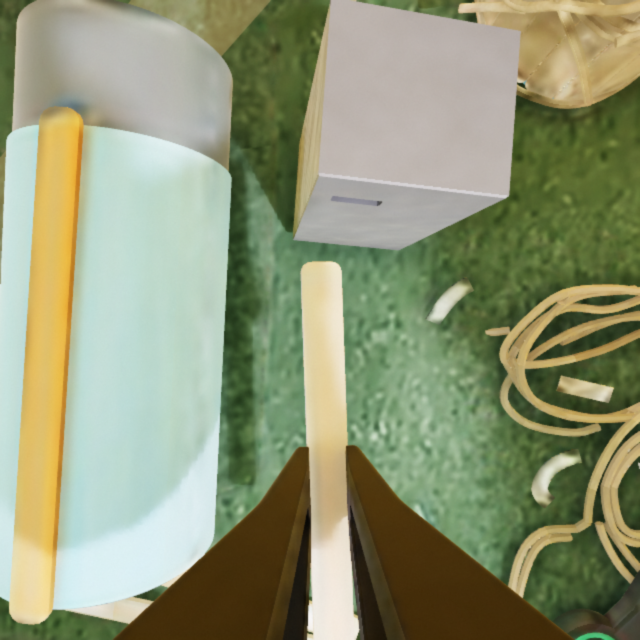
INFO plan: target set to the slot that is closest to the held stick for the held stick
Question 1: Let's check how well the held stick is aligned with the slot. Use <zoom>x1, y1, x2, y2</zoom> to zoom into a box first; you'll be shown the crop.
<zoom>200, 140, 490, 430</zoom>
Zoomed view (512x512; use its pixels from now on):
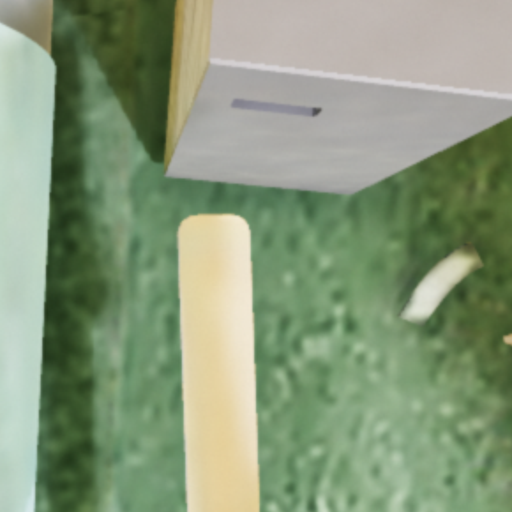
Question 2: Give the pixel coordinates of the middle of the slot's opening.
[275, 108]
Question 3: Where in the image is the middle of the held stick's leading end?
[213, 215]
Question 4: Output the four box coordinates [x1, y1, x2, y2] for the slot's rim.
[229, 98, 323, 116]
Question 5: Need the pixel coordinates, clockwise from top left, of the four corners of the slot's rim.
[234, 98], [323, 108], [315, 116], [229, 107]
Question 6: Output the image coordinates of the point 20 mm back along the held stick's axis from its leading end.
[217, 348]
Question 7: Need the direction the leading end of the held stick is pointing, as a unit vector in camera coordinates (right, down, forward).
[-0.03, -1.00, 0.00]
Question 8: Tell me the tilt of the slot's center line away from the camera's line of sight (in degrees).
74
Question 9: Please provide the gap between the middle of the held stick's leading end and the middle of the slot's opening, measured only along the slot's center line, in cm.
1.61
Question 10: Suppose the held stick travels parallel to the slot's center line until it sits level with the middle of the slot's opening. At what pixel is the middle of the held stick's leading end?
[220, 108]
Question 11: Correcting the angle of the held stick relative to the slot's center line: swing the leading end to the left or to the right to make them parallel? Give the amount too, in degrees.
6° right
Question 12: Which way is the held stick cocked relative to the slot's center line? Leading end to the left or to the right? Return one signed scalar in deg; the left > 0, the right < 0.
6
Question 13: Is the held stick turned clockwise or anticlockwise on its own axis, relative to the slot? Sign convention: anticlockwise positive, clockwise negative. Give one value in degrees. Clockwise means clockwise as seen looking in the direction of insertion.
1
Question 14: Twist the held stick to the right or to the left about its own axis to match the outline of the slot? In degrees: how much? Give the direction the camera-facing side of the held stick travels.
1° right
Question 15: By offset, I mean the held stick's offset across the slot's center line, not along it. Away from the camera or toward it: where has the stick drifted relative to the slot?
Away from it
